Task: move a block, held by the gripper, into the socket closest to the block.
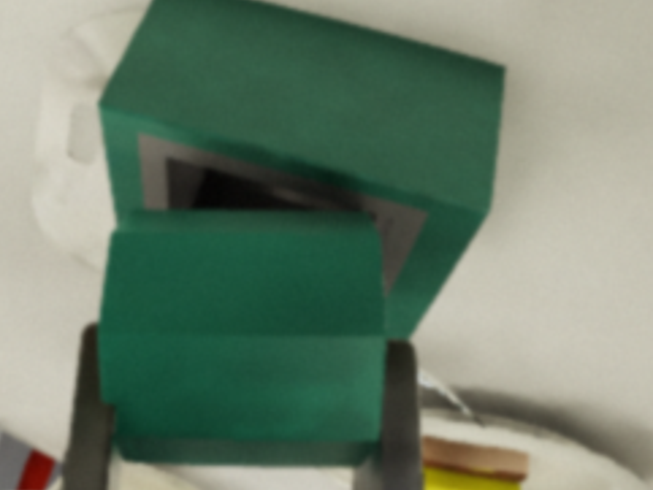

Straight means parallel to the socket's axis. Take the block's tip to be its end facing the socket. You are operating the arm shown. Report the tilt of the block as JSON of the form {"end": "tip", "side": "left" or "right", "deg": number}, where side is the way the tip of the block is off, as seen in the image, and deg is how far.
{"end": "tip", "side": "left", "deg": 14}
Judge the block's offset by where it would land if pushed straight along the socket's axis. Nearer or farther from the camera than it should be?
nearer
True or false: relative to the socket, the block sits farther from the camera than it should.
False
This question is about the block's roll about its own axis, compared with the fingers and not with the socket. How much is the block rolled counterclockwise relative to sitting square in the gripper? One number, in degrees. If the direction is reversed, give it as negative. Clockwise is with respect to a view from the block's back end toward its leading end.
7
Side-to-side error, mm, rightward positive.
-3.8 mm
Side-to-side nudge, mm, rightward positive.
3.8 mm
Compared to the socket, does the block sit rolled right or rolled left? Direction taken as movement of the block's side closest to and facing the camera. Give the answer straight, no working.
Left
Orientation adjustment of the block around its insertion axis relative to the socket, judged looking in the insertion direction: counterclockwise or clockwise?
clockwise
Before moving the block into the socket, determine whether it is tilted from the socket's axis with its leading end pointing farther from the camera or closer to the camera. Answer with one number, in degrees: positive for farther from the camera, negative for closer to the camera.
3
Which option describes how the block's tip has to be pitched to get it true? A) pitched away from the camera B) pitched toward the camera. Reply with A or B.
B
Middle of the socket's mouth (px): (268, 243)
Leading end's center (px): (249, 235)
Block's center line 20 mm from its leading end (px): (246, 340)
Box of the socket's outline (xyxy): [165, 156, 394, 314]
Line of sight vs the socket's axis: 61 degrees
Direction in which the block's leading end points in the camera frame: [0.05, -0.83, 0.56]
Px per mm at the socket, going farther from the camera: 2.5
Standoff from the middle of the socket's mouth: 5.8 mm
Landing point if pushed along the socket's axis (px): (258, 208)
